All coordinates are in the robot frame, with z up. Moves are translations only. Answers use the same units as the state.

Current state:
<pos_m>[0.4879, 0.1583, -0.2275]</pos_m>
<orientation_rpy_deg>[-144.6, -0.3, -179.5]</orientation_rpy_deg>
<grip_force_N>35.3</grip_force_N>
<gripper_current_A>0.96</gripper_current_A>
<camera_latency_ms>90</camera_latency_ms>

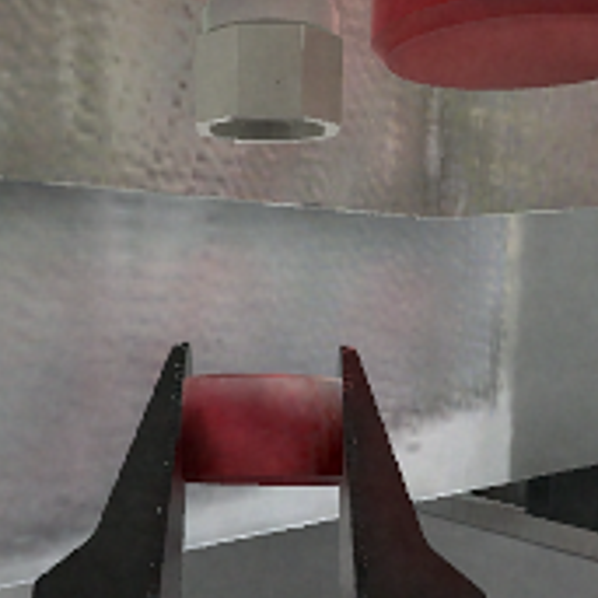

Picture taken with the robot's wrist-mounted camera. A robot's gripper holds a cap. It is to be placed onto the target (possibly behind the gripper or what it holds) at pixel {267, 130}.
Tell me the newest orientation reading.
[-144.6, -0.3, -179.5]
